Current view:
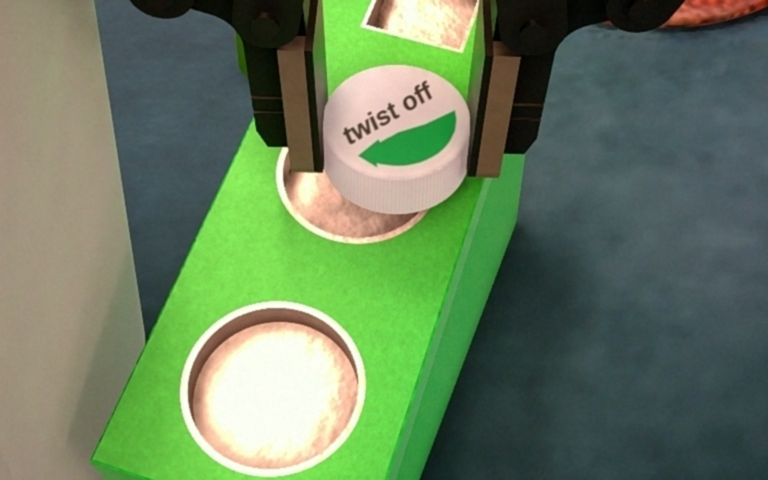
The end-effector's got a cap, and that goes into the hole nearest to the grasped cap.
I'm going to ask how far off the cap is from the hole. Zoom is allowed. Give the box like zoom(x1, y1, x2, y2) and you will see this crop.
zoom(240, 20, 630, 410)
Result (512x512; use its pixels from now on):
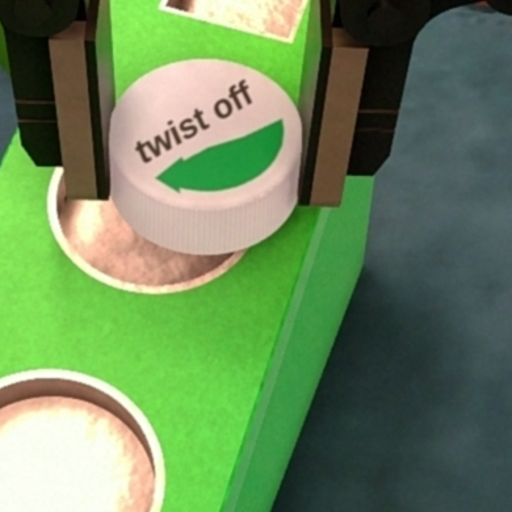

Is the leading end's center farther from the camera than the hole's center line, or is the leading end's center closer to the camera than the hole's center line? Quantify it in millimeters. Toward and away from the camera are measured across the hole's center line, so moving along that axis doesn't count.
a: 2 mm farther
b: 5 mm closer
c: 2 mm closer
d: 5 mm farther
a

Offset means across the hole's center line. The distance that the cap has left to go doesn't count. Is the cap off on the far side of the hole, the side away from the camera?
Yes

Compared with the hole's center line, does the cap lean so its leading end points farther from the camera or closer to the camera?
closer

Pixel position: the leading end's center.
[204, 175]

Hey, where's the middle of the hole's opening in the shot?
[155, 199]

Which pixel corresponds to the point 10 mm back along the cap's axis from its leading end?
[205, 138]

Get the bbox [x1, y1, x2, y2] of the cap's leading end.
[107, 102, 300, 255]

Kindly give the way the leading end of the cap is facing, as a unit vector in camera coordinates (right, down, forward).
[-0.01, 0.54, 0.84]

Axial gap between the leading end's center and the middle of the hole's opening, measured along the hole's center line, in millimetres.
5 mm

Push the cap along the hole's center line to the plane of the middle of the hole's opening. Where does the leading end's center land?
[203, 191]

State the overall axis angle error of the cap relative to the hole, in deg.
4 deg
